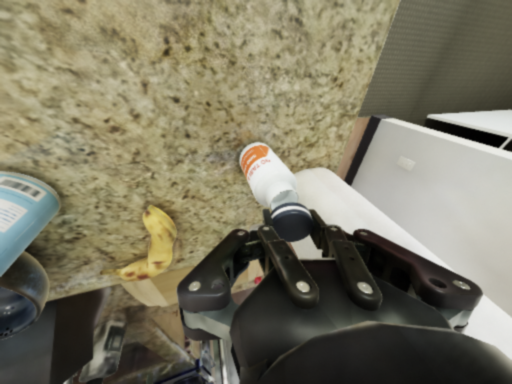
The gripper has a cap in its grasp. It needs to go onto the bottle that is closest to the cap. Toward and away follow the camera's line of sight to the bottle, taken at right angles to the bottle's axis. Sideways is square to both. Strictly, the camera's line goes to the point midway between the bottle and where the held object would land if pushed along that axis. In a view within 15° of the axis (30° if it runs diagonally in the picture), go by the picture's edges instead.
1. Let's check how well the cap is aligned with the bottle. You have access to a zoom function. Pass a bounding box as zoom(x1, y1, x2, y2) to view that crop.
zoom(250, 150, 350, 250)
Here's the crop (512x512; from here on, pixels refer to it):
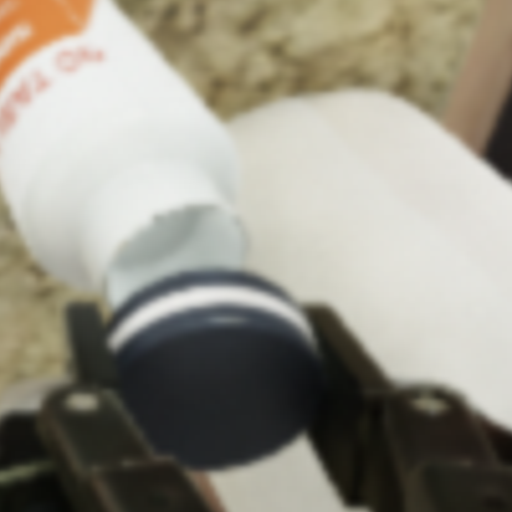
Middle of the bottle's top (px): x=176, y=268
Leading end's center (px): x=201, y=346
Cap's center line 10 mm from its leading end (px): x=210, y=386
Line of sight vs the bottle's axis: 49 deg
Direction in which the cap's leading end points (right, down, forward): [0.00, -0.59, 0.81]
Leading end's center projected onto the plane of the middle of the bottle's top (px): x=168, y=293
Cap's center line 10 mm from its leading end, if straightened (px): x=225, y=385
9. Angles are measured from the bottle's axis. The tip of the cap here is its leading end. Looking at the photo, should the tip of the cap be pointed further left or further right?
It should be pointed further left.
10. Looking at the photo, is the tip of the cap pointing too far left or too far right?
It's pointing too far right.
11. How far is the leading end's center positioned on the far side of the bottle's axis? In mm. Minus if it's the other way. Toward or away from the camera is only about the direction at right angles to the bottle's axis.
+5.2
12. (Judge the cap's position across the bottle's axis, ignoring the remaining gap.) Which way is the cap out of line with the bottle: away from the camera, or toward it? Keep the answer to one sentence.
It is out of line away from the camera.
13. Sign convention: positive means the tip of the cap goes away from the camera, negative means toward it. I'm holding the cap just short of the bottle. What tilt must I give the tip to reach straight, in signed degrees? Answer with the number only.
-10
